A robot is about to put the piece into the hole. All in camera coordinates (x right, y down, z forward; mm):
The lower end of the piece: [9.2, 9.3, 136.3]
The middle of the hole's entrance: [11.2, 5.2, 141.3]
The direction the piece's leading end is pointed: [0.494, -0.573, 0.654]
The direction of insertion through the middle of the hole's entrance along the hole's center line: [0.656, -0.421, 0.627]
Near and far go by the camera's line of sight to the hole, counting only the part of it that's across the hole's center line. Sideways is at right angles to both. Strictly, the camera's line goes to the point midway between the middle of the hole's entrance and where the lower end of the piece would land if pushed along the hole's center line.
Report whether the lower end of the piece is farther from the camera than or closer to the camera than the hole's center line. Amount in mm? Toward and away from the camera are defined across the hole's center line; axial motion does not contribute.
1.2 mm closer
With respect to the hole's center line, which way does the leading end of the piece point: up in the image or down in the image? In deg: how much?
13 degrees up
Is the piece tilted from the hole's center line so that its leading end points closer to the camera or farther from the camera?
Farther
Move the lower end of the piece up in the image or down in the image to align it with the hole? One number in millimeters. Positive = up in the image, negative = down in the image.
2.6
